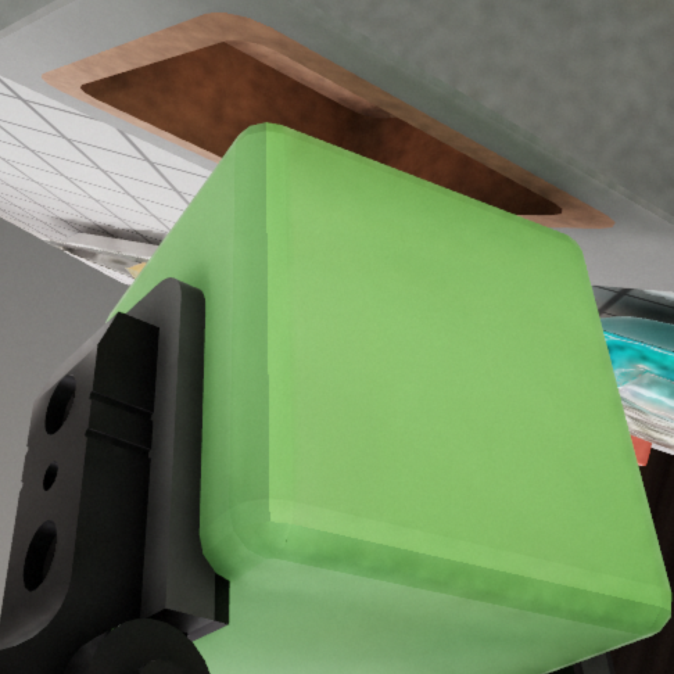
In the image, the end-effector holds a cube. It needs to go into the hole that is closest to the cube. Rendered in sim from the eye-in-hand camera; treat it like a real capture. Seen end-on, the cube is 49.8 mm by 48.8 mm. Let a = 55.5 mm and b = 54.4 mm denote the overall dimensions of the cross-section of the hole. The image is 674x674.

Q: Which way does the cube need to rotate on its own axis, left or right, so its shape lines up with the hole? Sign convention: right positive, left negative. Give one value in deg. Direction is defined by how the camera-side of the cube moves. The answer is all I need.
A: 9

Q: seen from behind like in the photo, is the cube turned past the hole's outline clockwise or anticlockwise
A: anticlockwise

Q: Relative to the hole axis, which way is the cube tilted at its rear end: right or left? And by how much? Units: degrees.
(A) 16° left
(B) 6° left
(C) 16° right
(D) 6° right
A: C

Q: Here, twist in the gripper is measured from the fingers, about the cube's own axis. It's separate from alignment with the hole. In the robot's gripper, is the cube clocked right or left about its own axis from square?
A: Left

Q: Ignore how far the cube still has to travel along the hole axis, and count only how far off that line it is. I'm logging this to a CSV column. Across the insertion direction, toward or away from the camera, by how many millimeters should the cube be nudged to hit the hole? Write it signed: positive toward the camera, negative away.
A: -4.4

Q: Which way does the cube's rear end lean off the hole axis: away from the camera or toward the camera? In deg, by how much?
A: Toward, 31°

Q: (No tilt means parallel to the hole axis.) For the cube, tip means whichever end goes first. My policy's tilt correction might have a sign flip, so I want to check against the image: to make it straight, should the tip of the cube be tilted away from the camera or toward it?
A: The tip should be tilted toward the camera.

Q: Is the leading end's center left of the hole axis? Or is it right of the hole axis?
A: Right

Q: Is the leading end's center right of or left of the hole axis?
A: Right

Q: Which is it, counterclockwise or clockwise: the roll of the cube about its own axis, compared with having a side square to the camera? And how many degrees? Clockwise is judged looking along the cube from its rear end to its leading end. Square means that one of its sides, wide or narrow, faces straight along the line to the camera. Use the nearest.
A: Clockwise, 33°

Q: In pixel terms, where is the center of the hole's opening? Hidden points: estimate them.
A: (305, 147)

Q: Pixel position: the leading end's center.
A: (328, 276)

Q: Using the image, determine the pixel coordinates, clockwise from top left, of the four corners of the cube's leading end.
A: (255, 105), (582, 232), (379, 394), (104, 315)

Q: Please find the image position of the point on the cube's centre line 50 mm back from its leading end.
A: (350, 647)

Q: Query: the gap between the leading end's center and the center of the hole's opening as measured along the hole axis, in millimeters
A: 17.8 mm

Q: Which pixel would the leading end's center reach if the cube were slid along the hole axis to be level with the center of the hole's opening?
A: (366, 157)
